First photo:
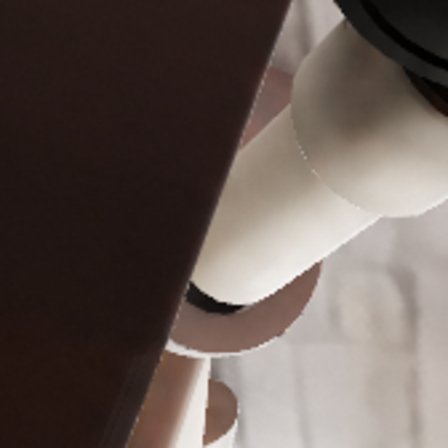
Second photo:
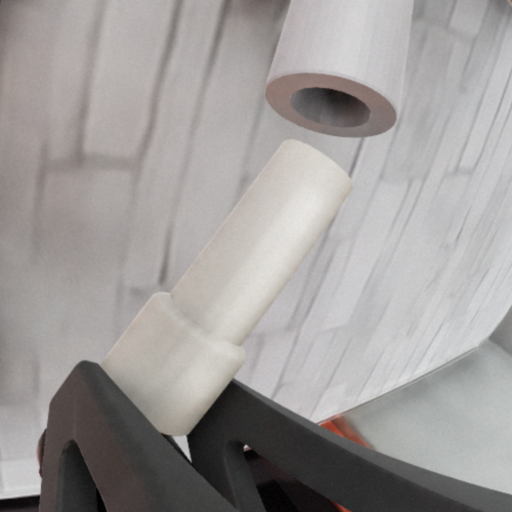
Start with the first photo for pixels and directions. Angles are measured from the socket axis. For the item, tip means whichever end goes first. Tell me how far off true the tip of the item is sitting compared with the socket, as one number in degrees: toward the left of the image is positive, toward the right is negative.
16.2°
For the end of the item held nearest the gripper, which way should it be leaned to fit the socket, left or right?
left
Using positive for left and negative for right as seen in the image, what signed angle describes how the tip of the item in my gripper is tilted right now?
16.2°
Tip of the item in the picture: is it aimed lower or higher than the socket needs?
lower
